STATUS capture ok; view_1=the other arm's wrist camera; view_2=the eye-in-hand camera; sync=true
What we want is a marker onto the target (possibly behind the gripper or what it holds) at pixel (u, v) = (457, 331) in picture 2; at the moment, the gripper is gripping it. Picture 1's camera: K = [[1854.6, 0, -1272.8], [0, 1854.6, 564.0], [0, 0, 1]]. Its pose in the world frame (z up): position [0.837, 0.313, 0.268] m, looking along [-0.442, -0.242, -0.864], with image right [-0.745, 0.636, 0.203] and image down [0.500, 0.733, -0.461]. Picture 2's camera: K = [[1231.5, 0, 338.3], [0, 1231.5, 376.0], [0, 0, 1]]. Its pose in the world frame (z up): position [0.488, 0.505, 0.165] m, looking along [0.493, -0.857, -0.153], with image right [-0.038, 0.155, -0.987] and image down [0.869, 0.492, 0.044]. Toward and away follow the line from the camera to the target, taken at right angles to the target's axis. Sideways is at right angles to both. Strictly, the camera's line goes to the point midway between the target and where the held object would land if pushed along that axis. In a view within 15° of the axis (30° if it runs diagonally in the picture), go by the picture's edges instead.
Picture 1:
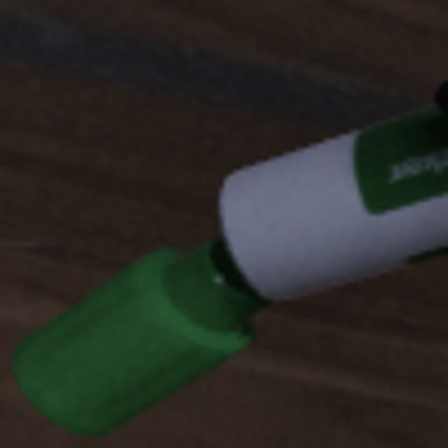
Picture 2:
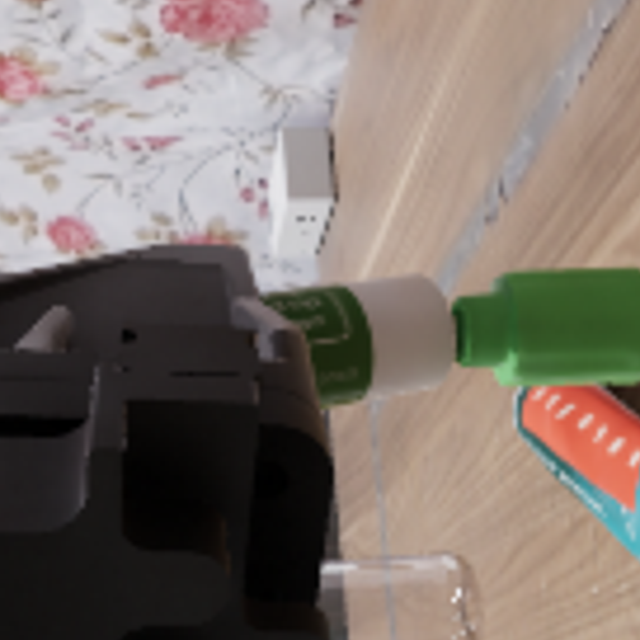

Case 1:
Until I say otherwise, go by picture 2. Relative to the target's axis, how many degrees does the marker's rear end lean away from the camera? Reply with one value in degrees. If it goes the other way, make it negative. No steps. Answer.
-20
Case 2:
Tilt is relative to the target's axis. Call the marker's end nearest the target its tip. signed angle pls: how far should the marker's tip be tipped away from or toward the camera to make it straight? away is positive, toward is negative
-20°
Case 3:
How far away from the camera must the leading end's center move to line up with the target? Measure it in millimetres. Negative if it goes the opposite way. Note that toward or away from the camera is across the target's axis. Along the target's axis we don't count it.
-2.8
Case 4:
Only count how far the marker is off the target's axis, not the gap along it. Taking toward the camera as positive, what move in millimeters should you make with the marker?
2.8 mm
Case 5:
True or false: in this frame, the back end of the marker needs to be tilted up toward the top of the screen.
True
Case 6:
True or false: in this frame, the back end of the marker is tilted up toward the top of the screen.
False
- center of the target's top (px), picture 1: (243, 269)
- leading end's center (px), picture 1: (254, 237)
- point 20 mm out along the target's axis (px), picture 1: (397, 167)
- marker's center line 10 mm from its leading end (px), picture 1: (351, 207)
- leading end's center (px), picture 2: (424, 330)
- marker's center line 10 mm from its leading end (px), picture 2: (366, 340)
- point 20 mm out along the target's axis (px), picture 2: (321, 336)
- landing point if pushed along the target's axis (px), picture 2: (453, 329)
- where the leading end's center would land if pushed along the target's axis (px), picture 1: (223, 258)
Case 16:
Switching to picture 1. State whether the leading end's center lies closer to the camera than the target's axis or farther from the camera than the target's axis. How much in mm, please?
closer, 1.4 mm
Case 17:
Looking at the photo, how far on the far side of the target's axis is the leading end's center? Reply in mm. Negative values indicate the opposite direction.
-1.4
